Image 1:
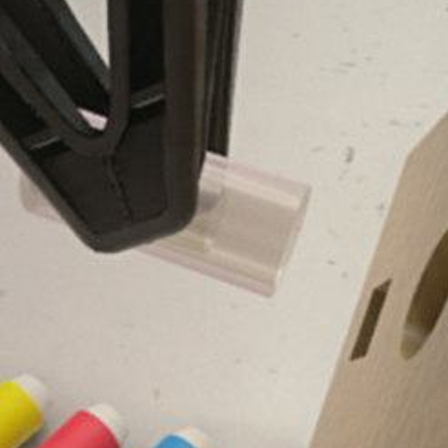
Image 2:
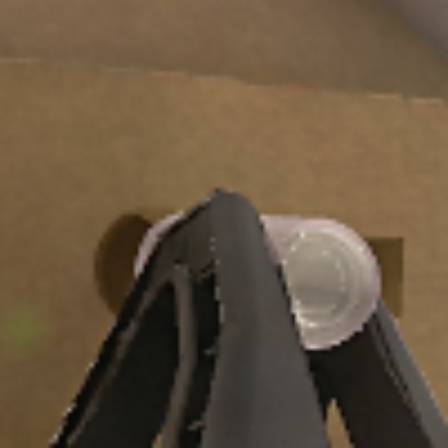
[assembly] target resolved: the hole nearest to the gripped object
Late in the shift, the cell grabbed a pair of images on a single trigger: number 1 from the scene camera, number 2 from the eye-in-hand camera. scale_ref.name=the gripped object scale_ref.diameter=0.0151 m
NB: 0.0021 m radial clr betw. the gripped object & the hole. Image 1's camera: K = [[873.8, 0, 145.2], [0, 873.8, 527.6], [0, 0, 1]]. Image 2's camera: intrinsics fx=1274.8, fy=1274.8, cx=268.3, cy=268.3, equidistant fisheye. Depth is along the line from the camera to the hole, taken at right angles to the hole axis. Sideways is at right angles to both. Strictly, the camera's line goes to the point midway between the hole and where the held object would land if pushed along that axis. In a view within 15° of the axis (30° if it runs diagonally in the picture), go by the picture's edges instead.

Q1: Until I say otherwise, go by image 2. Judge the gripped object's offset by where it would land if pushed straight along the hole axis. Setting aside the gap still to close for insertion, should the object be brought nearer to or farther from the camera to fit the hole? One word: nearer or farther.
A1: farther
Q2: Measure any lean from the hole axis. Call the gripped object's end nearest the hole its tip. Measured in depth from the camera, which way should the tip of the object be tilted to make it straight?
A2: Away from the camera
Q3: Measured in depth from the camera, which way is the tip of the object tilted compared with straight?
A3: Toward the camera
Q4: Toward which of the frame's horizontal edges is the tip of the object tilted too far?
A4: Toward the top edge
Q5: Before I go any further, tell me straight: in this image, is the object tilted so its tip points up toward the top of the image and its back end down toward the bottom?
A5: Yes
